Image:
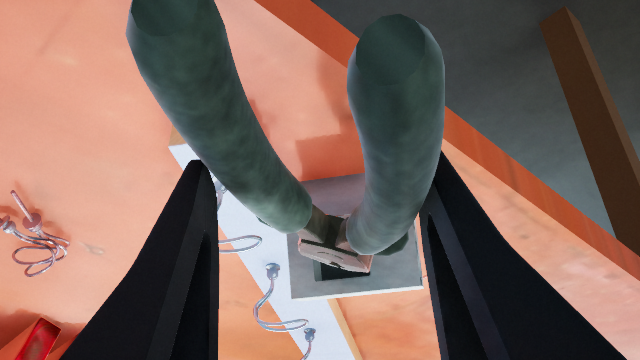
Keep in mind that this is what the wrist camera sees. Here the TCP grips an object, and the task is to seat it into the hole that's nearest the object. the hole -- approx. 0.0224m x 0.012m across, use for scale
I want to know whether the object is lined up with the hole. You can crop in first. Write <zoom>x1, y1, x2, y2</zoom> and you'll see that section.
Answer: <zoom>310, 210, 420, 320</zoom>
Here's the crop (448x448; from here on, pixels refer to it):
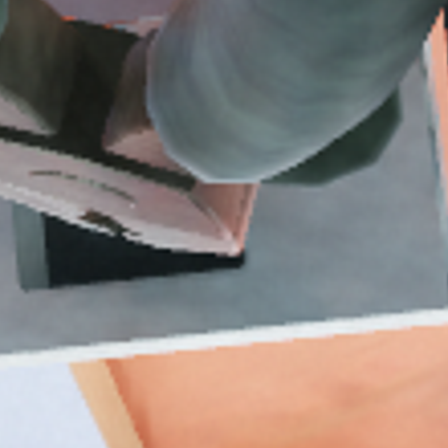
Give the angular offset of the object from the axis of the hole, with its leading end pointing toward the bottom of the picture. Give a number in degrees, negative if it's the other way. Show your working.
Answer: Leading end at (127, 214)
50 mm back along its center line: (98, 108)
If it were straight, that would be at (23, 153)
The difference has a component of 44.3 px toward the top of the picture
At about 12.99 px/mm, that's 44.3 / 12.99 = 3.4 mm
Its tail end leans asin(3.4 / 50) = 4° that way, so its leading end points toward the bottom of the picture
Answer: 4
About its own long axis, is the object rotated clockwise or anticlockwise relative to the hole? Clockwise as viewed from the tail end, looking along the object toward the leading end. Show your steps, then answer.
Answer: Across its leading end, its midline runs from (83, 202) to (172, 227)
Matched to the hole, that would run from (81, 219) to (173, 210)
So it's rolled about 21° clockwise
Answer: Clockwise
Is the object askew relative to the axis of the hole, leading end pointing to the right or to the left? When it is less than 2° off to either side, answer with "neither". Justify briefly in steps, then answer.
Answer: Leading end at (127, 214)
50 mm back along its center line: (98, 108)
If it were straight, that would be at (23, 153)
The difference has a component of 74.7 px to the right
At about 12.81 px/mm, that's 74.7 / 12.81 = 5.8 mm
Its tail end leans asin(5.8 / 50) = 7° that way, so its leading end points to the left
Answer: Left
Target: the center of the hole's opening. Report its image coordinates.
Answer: (126, 218)
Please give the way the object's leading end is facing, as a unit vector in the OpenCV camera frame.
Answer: [0.08, 0.30, 0.95]
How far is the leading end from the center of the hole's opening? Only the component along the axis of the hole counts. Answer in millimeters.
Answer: Unclear when looking along the axis: roughly 0 to 5 mm. A look from the side would help.
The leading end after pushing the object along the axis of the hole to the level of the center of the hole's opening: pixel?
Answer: (130, 216)
